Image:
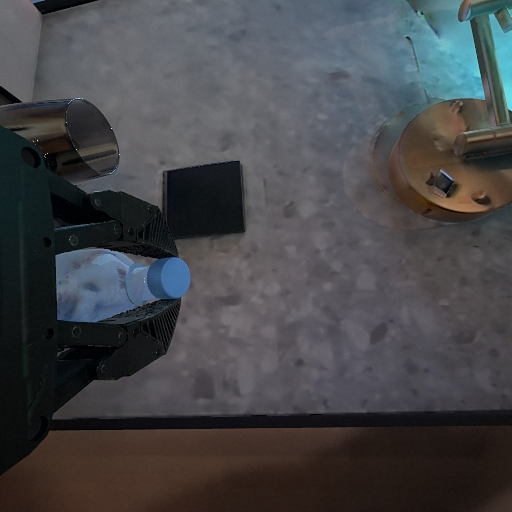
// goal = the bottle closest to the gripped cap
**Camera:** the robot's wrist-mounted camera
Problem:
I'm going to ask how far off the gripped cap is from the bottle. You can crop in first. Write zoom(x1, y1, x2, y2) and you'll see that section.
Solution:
zoom(100, 240, 200, 340)
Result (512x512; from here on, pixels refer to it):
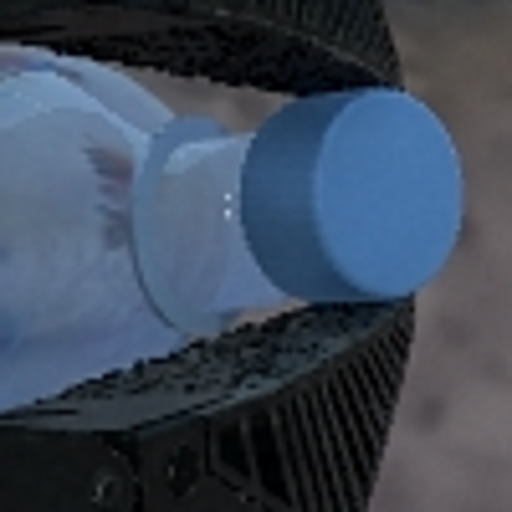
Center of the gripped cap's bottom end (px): (323, 198)
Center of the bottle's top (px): (270, 218)
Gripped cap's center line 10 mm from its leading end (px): (374, 194)
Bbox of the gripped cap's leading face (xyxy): [237, 95, 397, 303]
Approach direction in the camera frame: [-0.99, 0.10, 0.14]
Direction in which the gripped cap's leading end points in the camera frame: [-0.89, 0.10, 0.44]
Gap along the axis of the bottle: 7.0 mm
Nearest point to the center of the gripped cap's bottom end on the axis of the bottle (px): (315, 214)
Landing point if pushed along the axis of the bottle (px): (278, 203)
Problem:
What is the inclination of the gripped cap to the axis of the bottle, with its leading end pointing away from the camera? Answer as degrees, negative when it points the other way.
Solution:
18
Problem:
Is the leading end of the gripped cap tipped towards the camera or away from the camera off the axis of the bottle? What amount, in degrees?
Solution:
Away, 18°
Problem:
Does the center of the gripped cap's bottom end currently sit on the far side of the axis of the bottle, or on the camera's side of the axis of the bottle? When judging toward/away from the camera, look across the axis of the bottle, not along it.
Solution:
Far side
